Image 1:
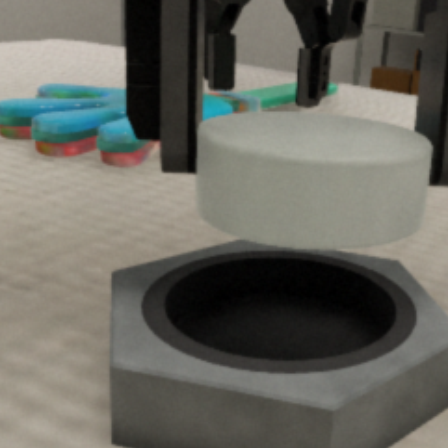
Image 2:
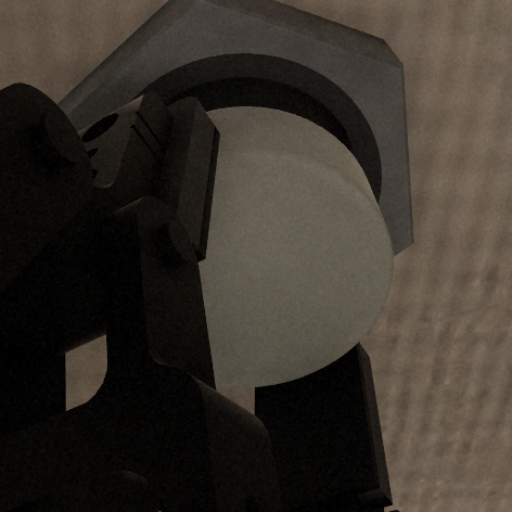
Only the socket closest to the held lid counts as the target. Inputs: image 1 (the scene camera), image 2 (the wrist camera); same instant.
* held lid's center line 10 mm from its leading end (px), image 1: (314, 168)
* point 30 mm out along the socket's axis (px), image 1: (292, 179)
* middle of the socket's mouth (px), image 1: (284, 301)
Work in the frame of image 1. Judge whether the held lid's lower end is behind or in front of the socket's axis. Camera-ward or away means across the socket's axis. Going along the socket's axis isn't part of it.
in front
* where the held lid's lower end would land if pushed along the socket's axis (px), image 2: (235, 174)
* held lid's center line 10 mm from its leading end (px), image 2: (246, 257)
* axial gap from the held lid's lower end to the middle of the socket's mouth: 23.2 mm
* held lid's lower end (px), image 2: (242, 228)
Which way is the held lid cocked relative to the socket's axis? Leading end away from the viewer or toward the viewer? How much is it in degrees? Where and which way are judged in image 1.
1 deg toward
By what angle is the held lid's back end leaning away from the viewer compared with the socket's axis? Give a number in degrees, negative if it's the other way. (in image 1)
1
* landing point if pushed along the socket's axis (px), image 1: (305, 304)
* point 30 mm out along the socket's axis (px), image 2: (251, 269)
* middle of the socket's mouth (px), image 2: (240, 194)
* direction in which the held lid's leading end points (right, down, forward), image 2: [-0.05, -0.57, 0.82]
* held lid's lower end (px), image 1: (312, 211)
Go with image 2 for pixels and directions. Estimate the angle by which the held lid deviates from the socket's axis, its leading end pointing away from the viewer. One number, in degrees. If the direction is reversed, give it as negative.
-1
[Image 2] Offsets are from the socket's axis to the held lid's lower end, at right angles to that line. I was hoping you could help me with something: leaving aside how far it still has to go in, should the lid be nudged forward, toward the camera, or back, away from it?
back
